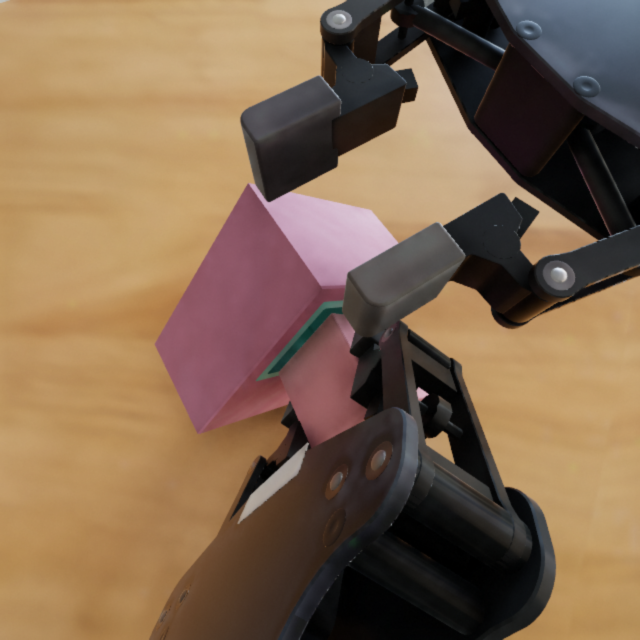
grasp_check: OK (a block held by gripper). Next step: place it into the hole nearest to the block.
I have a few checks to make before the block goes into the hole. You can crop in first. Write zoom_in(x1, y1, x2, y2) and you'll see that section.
zoom_in(240, 230, 440, 430)
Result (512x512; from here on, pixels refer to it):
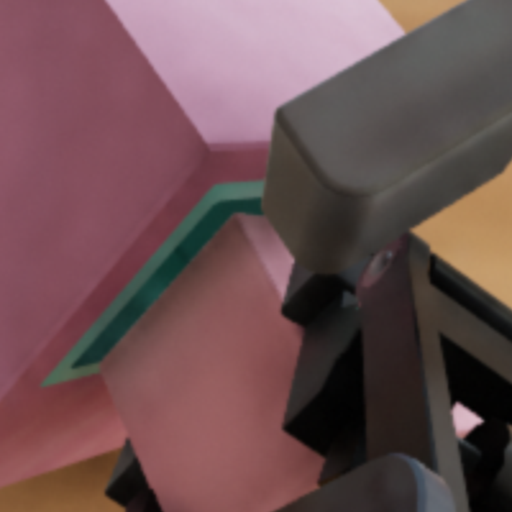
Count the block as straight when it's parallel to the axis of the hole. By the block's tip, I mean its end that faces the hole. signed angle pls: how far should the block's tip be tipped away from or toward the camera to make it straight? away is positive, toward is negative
-9°
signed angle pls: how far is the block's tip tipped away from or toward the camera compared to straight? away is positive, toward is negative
+9°
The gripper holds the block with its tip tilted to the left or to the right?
The tip is tilted to the right.
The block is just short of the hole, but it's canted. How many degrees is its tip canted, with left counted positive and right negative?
-6°
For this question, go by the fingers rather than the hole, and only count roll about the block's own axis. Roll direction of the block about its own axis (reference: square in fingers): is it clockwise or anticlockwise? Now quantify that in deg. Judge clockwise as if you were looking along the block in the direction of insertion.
Clockwise, 1°
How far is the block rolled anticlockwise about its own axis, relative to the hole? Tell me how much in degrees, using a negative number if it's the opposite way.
0
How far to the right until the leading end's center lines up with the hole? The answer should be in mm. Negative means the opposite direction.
-1
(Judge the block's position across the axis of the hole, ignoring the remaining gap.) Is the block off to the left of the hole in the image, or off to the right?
It's off to the right.
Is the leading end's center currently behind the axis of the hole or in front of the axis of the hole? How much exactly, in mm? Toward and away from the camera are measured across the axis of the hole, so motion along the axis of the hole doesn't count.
Behind, 2 mm
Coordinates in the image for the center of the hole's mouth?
(224, 275)
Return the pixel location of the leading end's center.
(247, 294)
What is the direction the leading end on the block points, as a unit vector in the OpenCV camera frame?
[-0.41, -0.77, 0.49]
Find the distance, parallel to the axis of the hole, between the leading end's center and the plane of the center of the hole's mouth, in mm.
3 mm
